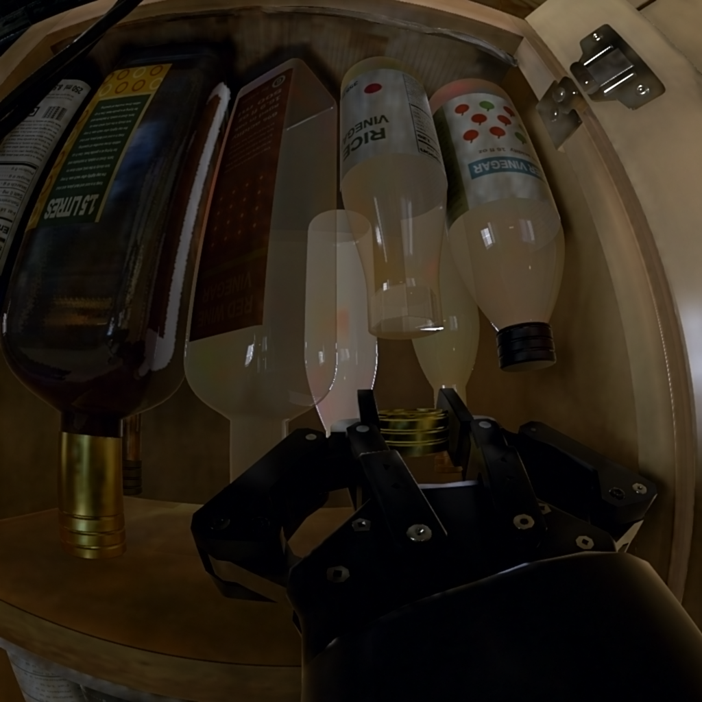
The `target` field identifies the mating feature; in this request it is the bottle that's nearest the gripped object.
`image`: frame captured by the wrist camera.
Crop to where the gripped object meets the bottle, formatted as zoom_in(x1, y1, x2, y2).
zoom_in(310, 270, 500, 460)
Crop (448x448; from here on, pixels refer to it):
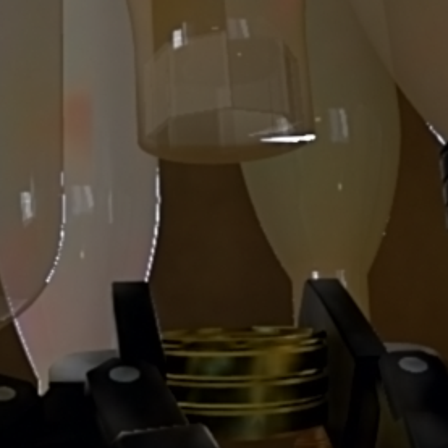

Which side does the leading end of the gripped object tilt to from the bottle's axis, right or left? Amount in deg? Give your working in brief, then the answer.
Leading end at (237, 332)
10 mm back along its center line: (237, 385)
If it were straight, that would be at (238, 385)
The difference has a component of 1.1 px left
At about 5.29 px/mm, that's 1.1 / 5.29 = 0.2 mm
Its tail end leans asin(0.2 / 10) = 1° that way, so its leading end points right
So: 1° right

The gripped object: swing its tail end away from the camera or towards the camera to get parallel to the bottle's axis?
towards

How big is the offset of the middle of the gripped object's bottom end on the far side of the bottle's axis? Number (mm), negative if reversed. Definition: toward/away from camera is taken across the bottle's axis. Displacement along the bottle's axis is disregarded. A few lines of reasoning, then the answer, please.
Leading end at (237, 332), bottle at (226, 139)
Gap along the axis ≈ 33.6 mm
Pushed straight on, it lands at (228, 161)
Its miss has a component of 22.4 px away from the camera
Scale that way ≈ 1.51 px/mm
Offset = 22.4 / 1.51 = 14.8 mm
So: +14.8

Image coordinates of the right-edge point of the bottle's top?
(315, 134)

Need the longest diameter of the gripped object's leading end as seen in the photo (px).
180

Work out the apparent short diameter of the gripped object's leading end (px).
12

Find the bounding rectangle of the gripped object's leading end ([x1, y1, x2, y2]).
[147, 326, 327, 339]

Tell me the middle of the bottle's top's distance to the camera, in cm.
15.2 cm

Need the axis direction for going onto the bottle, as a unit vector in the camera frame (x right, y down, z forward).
[-0.02, -0.97, 0.24]

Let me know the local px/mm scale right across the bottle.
5.5

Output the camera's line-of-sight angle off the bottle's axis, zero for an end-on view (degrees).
73

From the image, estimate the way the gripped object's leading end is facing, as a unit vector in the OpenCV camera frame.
[-0.02, -0.99, 0.11]
